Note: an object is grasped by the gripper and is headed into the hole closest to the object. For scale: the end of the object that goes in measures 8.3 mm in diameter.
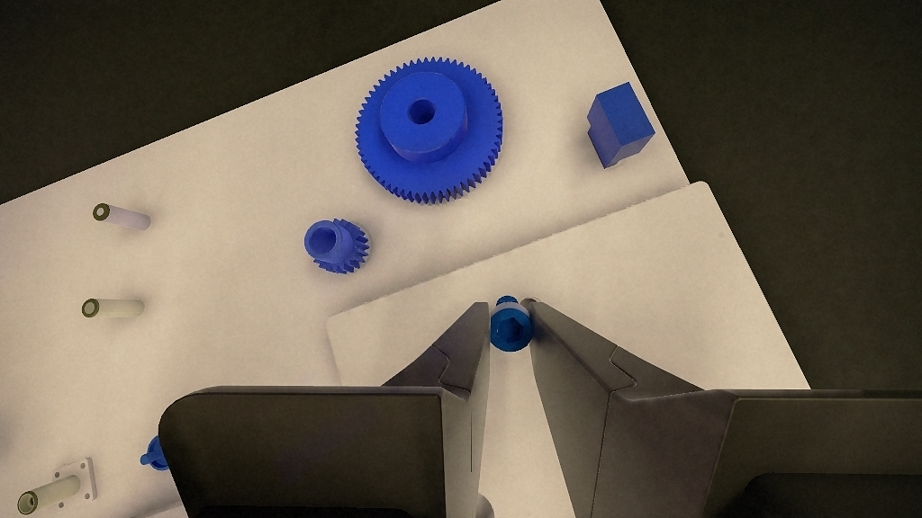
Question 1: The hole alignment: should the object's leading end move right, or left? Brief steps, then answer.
Leading end at (507, 306), hole at (531, 309)
Gap along the axis ≈ 4.5 mm
Pushed straight in, it lands at (507, 306)
Its miss has a component of 23.9 px left
Scale that way ≈ 2.79 px/mm
Offset = 23.9 / 2.79 = 8.6 mm
Answer: Right
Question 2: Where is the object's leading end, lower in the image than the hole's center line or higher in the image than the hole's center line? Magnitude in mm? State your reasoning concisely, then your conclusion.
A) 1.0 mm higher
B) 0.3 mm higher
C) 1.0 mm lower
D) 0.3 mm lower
Leading end at (507, 306), hole at (531, 309)
Gap along the axis ≈ 4.5 mm
Pushed straight in, it lands at (507, 306)
Its miss has a component of 2.7 px up in the image
Scale that way ≈ 2.78 px/mm
Offset = 2.7 / 2.78 = 1.0 mm
Answer: A
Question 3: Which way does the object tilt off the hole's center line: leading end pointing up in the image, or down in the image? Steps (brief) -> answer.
Leading end at (507, 306)
20 mm back along its center line: (509, 322)
If it were straight, that would be at (508, 305)
The difference has a component of 17.3 px down in the image
At about 3.4 px/mm, that's 17.3 / 3.4 = 5.1 mm
Its tail end leans asin(5.1 / 20) = 15° that way, so its leading end points up in the image
Answer: Up
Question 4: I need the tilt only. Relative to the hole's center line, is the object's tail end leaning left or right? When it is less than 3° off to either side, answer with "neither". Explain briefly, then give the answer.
Leading end at (507, 306)
20 mm back along its center line: (509, 322)
If it were straight, that would be at (508, 305)
The difference has a component of 1.2 px right
At about 3.39 px/mm, that's 1.2 / 3.39 = 0.4 mm
Its tail end leans asin(0.4 / 20) = 1° that way, so its leading end points left
Answer: neither
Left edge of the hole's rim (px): (518, 309)
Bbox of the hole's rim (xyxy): [518, 296, 544, 322]
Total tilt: 15°
